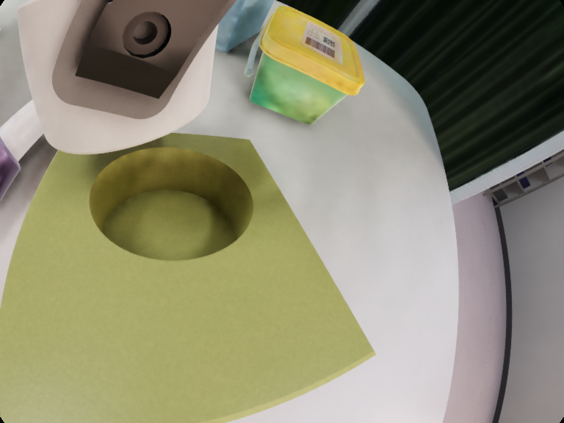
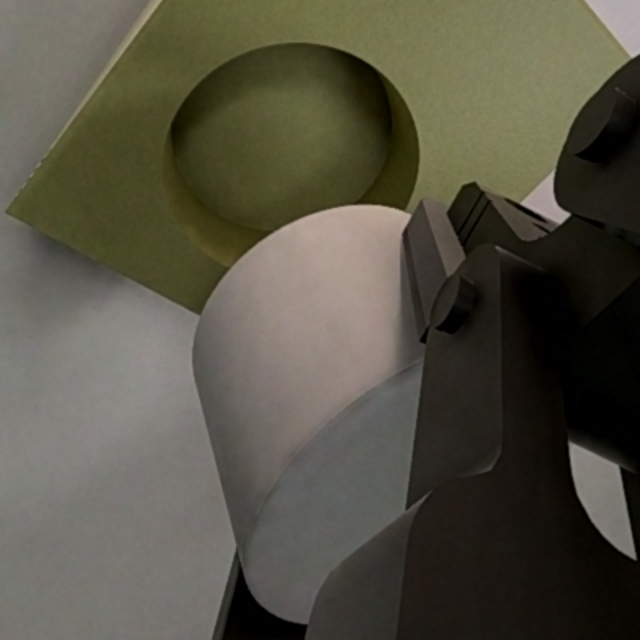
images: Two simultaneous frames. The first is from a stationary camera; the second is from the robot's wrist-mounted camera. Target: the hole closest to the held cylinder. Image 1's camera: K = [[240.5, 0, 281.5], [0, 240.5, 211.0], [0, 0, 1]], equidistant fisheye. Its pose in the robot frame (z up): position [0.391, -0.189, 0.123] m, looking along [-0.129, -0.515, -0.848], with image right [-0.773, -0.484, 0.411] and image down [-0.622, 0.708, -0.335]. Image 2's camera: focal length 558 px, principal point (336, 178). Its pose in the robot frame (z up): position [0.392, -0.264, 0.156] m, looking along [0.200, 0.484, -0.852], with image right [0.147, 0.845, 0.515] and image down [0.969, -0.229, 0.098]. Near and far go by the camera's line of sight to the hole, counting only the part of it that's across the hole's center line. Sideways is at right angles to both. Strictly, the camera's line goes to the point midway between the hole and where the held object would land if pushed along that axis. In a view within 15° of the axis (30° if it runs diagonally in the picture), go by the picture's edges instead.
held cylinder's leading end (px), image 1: (125, 101)
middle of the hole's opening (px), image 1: (172, 189)
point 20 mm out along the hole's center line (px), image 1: (179, 132)
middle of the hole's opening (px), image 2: (296, 172)
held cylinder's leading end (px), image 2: (332, 325)
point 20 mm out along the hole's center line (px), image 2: (309, 217)
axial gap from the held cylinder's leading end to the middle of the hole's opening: 23 mm
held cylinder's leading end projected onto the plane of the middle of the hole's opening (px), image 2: (314, 260)
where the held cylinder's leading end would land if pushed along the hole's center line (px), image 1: (123, 163)
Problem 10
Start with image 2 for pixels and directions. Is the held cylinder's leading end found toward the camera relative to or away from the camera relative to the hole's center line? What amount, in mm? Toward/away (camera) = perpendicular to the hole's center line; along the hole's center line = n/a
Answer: away, 23 mm
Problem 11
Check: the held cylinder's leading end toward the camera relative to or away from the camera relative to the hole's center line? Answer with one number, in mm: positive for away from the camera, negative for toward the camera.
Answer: +23
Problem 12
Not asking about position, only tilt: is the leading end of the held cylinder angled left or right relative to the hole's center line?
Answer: left
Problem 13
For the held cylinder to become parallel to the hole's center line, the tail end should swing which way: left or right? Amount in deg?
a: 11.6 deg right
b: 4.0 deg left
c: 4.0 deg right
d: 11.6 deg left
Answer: d
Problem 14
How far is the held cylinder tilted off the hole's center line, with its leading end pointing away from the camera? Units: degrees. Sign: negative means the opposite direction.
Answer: -4.2
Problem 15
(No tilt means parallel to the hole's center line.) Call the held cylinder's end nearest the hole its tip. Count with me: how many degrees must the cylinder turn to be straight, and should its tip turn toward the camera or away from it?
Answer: 4.2 degrees, away from the camera.
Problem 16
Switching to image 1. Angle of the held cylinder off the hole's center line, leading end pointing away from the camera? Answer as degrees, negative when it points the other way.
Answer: +6.8
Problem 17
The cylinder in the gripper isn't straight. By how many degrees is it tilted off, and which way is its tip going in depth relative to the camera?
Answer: 6.8°, tip away from the camera
